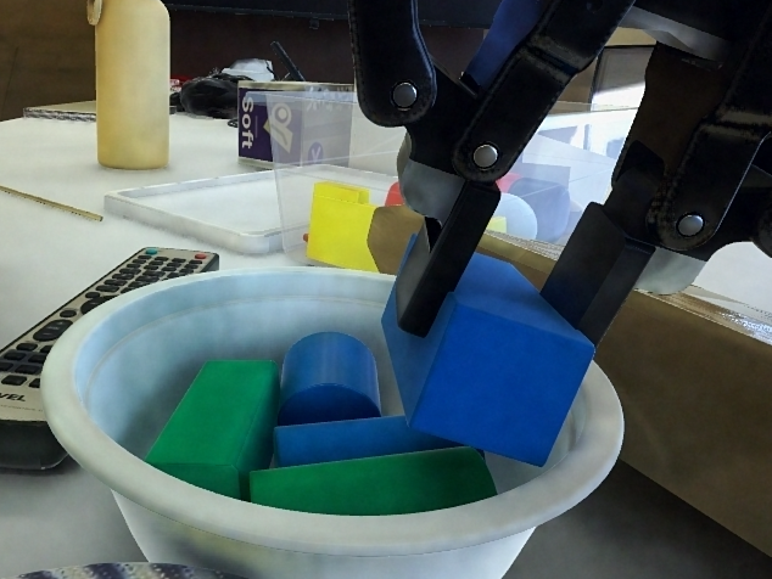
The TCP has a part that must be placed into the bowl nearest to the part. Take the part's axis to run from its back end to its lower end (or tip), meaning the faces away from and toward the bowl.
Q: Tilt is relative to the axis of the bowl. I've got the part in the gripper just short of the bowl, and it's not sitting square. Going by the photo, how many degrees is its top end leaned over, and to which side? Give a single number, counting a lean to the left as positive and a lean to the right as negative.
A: -14.0°
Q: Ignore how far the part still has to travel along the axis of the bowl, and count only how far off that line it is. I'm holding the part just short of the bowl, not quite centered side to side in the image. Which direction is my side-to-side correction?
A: Leftward.
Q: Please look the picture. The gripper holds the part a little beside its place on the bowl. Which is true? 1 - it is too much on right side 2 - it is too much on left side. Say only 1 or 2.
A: 1
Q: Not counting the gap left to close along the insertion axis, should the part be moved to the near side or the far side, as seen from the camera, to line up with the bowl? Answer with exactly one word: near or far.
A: far
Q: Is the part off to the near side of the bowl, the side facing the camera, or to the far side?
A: near
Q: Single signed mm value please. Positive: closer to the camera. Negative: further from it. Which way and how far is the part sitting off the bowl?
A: 19
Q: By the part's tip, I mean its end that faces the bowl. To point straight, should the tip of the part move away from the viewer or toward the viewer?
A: away
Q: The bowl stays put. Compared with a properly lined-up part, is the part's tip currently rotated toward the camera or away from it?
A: The tip is rotated 2.8° toward the camera.
